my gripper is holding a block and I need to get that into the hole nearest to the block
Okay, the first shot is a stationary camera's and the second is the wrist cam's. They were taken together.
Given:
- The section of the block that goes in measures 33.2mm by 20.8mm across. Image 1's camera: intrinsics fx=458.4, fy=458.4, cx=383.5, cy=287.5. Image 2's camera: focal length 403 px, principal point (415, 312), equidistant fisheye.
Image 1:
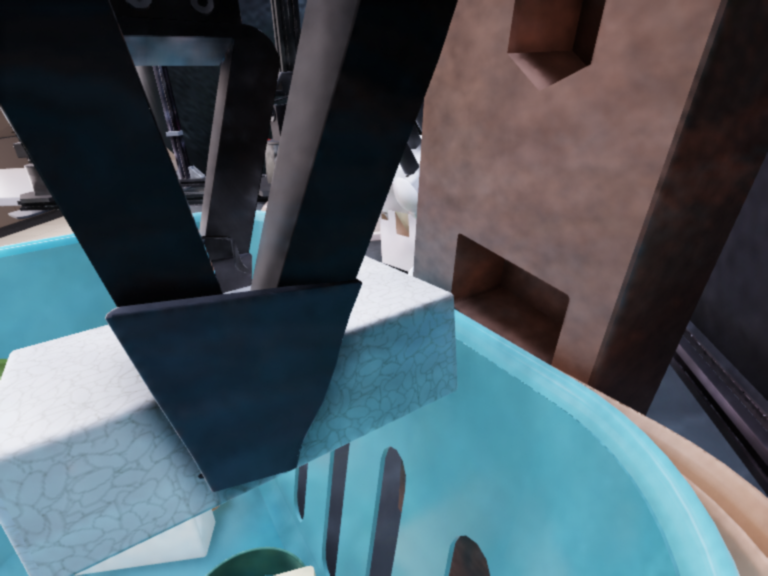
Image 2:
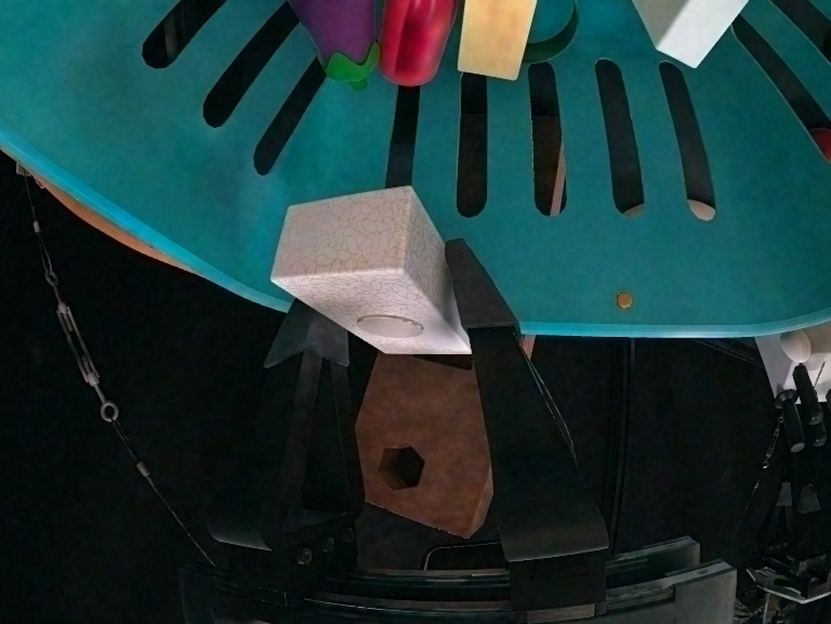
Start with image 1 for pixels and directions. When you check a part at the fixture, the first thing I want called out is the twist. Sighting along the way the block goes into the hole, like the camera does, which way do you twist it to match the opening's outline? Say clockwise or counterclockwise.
clockwise

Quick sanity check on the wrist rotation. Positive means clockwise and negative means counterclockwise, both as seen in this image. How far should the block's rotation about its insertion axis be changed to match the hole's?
12°

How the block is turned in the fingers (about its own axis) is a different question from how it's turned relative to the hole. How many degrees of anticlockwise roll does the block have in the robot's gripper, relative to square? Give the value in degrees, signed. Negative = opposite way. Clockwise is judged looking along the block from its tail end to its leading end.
-9

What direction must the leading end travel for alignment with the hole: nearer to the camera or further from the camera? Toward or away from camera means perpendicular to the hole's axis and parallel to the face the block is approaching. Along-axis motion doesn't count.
nearer

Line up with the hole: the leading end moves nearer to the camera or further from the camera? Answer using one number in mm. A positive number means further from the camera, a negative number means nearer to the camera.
-1.6
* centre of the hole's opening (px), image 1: (500, 300)
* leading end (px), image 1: (407, 315)
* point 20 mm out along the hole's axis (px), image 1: (432, 327)
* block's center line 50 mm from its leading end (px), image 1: (155, 406)
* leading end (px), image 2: (429, 326)
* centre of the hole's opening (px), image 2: (439, 337)
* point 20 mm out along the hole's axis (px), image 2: (424, 323)
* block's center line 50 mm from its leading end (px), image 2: (371, 267)
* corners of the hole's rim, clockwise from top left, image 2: (411, 307), (484, 321), (470, 370), (396, 353)
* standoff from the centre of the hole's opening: 23.8 mm
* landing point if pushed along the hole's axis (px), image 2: (447, 343)
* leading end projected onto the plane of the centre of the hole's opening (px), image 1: (489, 286)

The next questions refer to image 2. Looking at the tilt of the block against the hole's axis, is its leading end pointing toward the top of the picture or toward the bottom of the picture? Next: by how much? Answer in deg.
0°
